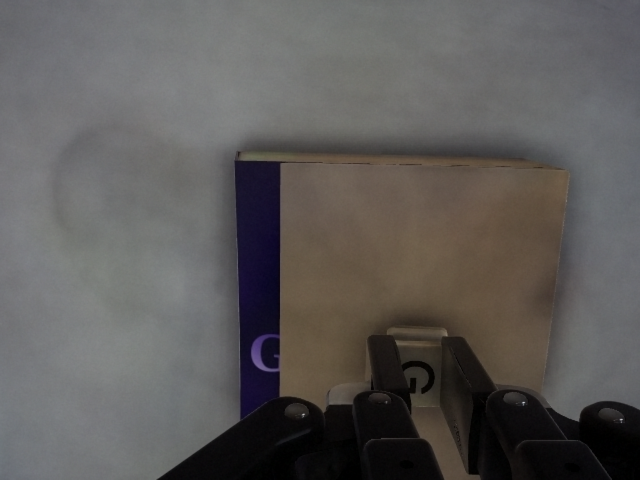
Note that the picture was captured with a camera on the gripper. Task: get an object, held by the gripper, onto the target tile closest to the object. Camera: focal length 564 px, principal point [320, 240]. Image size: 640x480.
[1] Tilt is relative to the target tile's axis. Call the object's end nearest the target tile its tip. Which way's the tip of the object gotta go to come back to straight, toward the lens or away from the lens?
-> Toward
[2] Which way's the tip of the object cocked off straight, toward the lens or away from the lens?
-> Away
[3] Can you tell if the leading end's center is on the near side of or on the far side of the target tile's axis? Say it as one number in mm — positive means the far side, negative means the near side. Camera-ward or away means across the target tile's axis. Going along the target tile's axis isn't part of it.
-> -1.6
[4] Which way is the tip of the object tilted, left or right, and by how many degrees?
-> Left, 4.5 degrees
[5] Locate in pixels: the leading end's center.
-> [410, 370]
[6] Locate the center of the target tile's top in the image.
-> [416, 362]
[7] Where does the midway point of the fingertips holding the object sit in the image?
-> [412, 367]
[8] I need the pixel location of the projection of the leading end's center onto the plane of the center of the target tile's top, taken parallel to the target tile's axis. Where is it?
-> [408, 359]
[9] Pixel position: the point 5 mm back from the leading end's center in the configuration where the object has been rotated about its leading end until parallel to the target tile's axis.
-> [412, 378]
